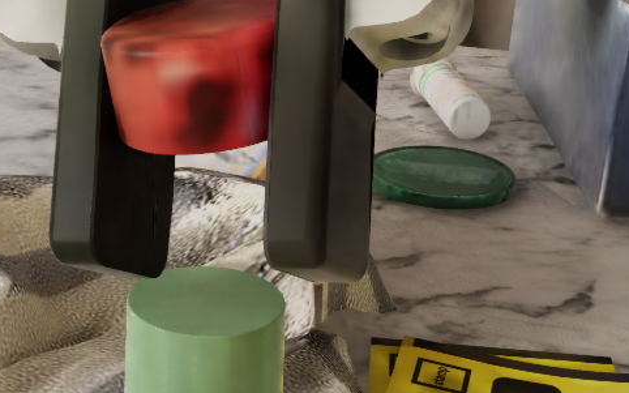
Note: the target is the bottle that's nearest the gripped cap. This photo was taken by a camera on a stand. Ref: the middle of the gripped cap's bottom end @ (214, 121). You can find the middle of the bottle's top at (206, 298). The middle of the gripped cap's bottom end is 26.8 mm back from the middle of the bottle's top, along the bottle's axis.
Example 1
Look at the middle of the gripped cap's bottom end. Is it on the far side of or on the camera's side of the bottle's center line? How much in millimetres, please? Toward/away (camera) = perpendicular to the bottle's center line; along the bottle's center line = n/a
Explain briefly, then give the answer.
Lower end at (214, 121), bottle at (206, 298)
Gap along the axis ≈ 26.8 mm
Pushed straight on, it lands at (208, 312)
Its miss has a component of 13.6 px towards the camera
Scale that way ≈ 3.38 px/mm
Offset = 13.6 / 3.38 = 4.0 mm
So: camera's side, 4.0 mm

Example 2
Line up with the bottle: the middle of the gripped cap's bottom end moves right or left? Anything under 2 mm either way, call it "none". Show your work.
Lower end at (214, 121), bottle at (206, 298)
Gap along the axis ≈ 26.8 mm
Pushed straight on, it lands at (208, 312)
Its miss has a component of 2.5 px right
Scale that way ≈ 7.42 px/mm
Offset = 2.5 / 7.42 = 0.3 mm
So: none

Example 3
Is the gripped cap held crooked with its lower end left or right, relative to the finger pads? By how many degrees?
left, 1°

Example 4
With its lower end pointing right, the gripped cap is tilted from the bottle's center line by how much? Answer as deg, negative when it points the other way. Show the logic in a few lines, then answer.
Lower end at (214, 121)
10 mm back along its center line: (203, 43)
If it were straight, that would be at (216, 42)
The difference has a component of 13.3 px left
At about 8.24 px/mm, that's 13.3 / 8.24 = 1.6 mm
Its top leans asin(1.6 / 10) = 9° that way, so its lower end points right
So: 9

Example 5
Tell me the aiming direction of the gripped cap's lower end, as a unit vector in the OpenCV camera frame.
[0.13, 0.91, 0.40]
